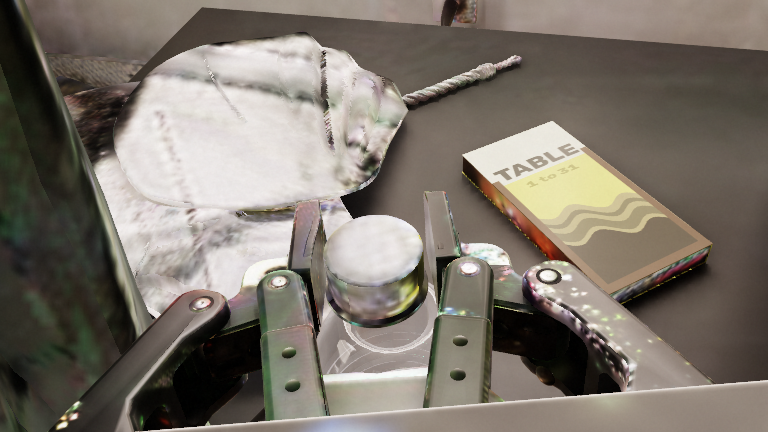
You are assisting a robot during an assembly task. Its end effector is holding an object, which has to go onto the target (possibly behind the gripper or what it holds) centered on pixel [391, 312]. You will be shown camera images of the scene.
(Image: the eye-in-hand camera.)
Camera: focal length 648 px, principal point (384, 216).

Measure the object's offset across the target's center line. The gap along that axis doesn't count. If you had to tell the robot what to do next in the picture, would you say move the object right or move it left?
I'd say move it right.
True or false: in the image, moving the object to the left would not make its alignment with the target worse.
False
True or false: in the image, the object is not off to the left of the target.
False
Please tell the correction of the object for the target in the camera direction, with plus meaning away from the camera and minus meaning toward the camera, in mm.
+5.9 mm
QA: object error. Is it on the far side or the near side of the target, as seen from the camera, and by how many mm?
Near side, 5.9 mm
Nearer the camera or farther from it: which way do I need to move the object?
Farther from it.
